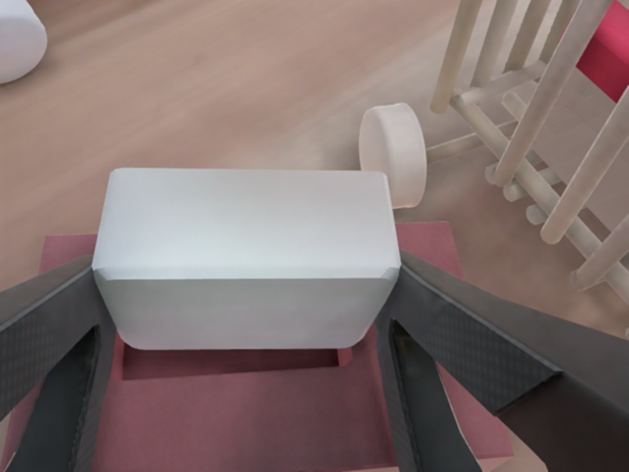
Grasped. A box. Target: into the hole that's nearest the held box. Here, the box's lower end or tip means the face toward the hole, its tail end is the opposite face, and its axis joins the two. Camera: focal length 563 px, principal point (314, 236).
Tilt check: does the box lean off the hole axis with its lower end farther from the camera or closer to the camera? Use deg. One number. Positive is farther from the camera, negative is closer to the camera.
-0.7
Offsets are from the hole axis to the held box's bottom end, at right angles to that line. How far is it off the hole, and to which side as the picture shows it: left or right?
4.6 mm to the right
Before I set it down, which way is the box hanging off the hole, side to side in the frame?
Right
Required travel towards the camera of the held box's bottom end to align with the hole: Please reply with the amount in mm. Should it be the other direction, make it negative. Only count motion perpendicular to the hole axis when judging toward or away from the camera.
2.0
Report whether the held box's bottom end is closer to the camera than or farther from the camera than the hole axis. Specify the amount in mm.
Farther, 2.0 mm
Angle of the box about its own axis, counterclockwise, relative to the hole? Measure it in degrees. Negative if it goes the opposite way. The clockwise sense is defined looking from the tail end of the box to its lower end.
-2.8
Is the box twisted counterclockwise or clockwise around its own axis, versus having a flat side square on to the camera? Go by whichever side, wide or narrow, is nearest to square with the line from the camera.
Clockwise
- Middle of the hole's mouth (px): (228, 321)
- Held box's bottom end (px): (248, 303)
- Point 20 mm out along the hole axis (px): (224, 276)
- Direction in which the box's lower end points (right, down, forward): [-0.08, 0.56, 0.82]
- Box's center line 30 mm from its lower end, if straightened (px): (246, 225)
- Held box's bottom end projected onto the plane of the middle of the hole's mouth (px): (249, 311)
